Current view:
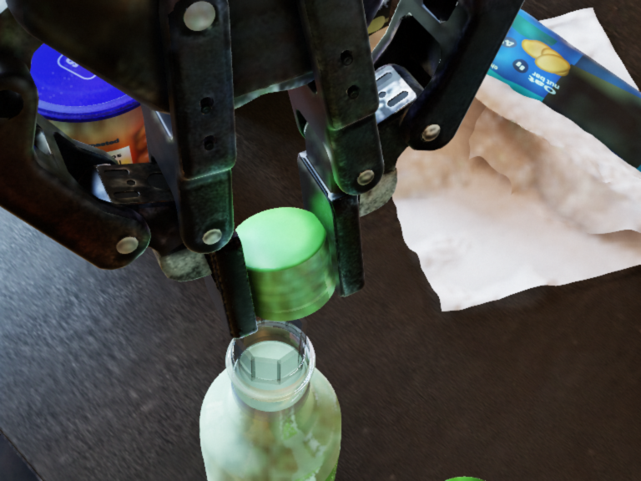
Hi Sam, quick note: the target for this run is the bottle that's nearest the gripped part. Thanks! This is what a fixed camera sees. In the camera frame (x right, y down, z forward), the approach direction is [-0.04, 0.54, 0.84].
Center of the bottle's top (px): x=270, y=330
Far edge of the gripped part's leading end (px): x=291, y=255
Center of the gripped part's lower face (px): x=288, y=287
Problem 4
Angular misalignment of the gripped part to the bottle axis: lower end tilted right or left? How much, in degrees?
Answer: 11° right
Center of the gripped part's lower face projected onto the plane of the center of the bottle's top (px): x=287, y=305
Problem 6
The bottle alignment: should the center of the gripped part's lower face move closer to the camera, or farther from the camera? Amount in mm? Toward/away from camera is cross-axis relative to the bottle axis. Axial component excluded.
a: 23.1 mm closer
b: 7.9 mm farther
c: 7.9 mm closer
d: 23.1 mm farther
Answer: c
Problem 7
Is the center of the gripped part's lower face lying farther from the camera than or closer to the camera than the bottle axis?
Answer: Farther
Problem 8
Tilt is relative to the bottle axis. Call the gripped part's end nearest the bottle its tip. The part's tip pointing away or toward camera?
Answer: toward
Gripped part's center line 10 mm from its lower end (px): x=282, y=259
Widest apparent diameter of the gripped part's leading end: 96 px
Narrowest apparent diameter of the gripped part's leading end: 64 px
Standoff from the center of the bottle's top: 10.0 mm
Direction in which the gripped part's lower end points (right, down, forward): [0.15, 0.76, 0.64]
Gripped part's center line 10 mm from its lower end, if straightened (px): x=289, y=268
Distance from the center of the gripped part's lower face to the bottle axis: 9.2 mm
